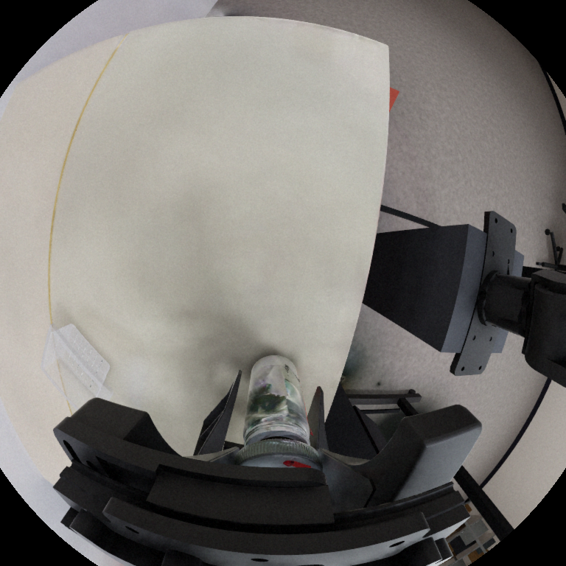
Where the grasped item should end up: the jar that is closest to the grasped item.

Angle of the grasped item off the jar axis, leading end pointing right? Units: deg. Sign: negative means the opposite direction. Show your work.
Leading end at [277, 464]
10 mm back along its center line: [278, 476]
If it were straight, that would be at [278, 476]
The difference has a component of 0.1 px left
At about 1.75 px/mm, that's 0.1 / 1.75 = 0.1 mm
Its back end leans asin(0.1 / 10) = 1° that way, so its leading end points right
Answer: 1
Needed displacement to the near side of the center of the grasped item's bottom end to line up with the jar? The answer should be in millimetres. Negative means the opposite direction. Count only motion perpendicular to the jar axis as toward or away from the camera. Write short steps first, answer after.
Leading end at [277, 464], jar at [277, 451]
Gap along the axis ≈ 19.2 mm
Pushed straight on, it lands at [276, 443]
Its miss has a component of 8.5 px to the near side
Scale that way ≈ 0.9 px/mm
Offset = 8.5 / 0.9 = 9.4 mm
Answer: -9.4
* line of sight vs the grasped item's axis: 55°
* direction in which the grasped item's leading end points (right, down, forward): [-0.05, -0.18, 0.98]
